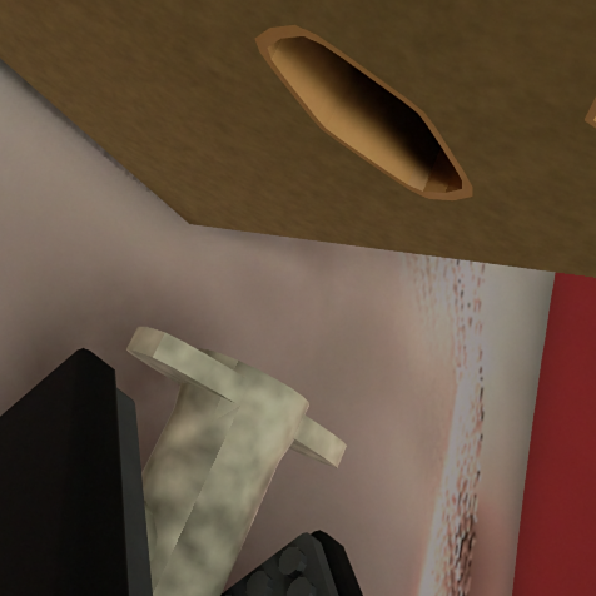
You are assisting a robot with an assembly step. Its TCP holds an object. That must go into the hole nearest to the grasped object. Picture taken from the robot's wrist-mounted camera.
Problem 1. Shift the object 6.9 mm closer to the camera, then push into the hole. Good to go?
Yes. It's already straight, so go ahead.
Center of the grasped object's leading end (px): (252, 377)
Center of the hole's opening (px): (368, 121)
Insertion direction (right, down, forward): [0.43, -0.84, 0.35]
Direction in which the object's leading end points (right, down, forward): [0.44, -0.84, 0.32]
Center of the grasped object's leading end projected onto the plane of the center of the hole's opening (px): (358, 143)
